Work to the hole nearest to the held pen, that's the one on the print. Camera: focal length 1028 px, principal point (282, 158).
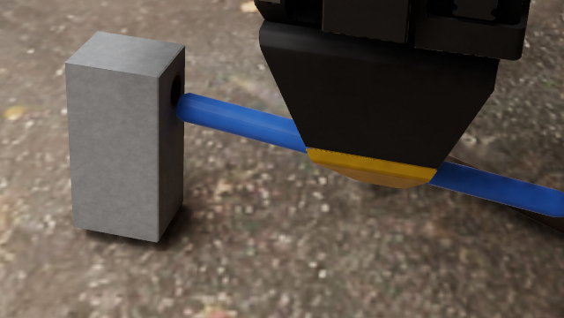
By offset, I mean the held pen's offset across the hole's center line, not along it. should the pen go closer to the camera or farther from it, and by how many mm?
closer to the camera, 2.5 mm
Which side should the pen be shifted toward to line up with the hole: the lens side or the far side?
the lens side
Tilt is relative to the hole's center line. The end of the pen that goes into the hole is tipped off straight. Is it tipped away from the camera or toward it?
toward
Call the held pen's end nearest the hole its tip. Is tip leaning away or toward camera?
toward
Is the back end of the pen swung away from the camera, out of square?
Yes
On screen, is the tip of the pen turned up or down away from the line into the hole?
up
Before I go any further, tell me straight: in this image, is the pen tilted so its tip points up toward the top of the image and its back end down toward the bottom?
Yes
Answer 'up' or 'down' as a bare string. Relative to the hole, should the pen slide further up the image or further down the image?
up
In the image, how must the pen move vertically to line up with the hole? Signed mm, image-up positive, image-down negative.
+4.3 mm
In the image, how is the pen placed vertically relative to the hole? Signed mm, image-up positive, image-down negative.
-4.3 mm
